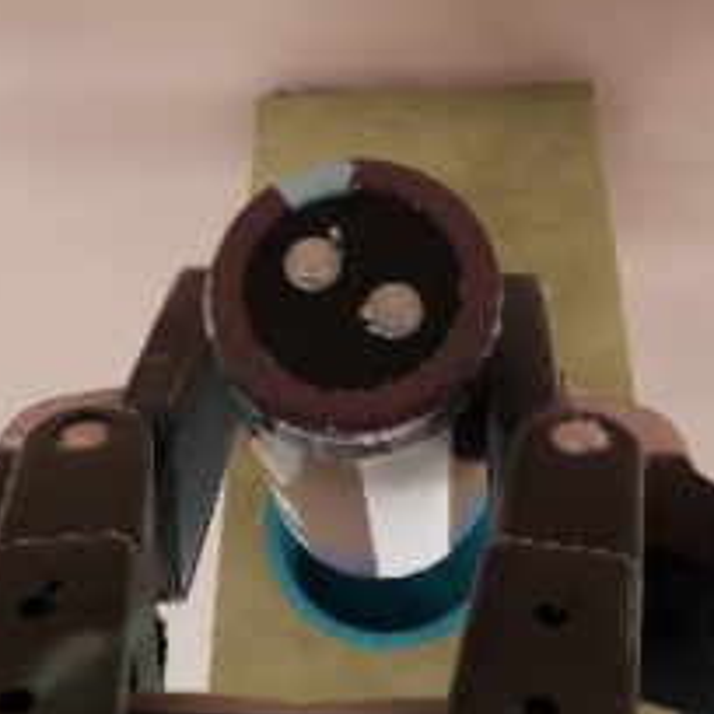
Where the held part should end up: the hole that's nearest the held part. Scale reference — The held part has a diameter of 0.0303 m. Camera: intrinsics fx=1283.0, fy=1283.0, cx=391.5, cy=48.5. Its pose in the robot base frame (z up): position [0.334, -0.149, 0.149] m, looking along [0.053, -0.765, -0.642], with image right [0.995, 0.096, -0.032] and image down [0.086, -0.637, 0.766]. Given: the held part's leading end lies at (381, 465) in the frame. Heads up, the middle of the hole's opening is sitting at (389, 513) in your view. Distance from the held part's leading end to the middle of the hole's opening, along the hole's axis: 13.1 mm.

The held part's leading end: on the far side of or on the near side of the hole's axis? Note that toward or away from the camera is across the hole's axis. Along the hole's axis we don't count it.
far side
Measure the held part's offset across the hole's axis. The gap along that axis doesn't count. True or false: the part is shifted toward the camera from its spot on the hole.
False
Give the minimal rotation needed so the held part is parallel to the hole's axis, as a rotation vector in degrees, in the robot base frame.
[-5, -1, 2]
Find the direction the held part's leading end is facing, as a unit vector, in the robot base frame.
[0.13, -0.99, -0.09]
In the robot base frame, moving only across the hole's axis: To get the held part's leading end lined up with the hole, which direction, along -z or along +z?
+z
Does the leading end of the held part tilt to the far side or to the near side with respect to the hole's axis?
far side
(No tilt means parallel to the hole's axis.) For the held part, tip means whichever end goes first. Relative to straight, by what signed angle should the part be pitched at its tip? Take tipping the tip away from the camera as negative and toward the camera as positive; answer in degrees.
+6°
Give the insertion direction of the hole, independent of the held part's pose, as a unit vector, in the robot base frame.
[0.18, -0.98, 0.00]
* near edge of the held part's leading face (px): (405, 577)
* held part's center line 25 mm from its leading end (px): (371, 403)
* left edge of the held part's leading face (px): (274, 491)
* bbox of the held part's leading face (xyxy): [273, 361, 489, 580]
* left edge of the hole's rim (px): (278, 541)
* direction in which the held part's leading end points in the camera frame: [0.04, 0.57, 0.82]
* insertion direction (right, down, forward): [0.08, 0.64, 0.76]
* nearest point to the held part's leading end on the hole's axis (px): (381, 479)
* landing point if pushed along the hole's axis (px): (388, 500)
